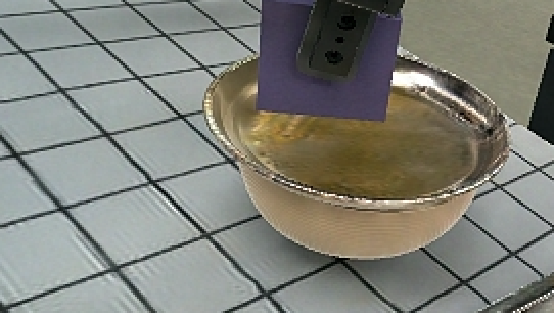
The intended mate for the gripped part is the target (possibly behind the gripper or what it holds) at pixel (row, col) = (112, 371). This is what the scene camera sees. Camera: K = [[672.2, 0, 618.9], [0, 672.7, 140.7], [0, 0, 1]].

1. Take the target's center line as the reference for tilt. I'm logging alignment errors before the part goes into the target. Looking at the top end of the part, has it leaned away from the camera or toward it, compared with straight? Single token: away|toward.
toward
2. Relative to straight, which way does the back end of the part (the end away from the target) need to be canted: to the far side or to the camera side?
Far side
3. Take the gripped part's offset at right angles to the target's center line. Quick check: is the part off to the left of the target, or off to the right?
It's off to the left.
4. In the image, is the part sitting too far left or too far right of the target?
Left
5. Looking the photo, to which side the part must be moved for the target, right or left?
Right
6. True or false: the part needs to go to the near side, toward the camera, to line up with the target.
False
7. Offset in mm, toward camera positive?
9 mm
